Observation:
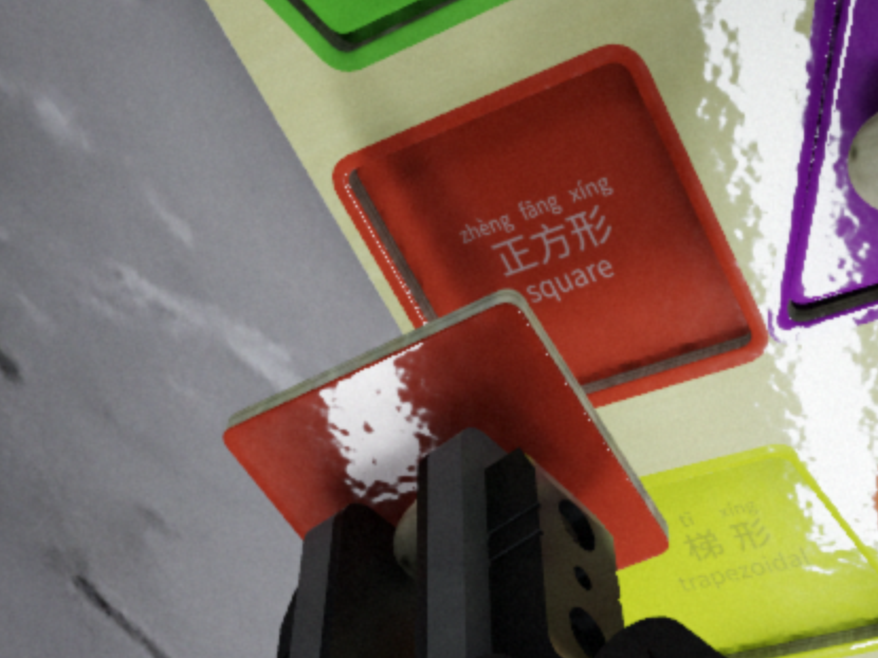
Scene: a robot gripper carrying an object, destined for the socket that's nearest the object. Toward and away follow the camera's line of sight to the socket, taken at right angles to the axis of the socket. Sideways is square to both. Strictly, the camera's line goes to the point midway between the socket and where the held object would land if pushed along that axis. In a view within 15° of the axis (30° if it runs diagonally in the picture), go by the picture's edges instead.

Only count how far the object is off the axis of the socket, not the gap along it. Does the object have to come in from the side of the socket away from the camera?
Yes
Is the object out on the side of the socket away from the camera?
Yes
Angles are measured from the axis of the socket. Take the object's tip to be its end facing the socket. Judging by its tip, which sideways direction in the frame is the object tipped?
Left
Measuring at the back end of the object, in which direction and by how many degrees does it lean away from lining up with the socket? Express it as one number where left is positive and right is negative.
-12°
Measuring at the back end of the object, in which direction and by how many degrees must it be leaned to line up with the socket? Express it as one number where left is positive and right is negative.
+12°
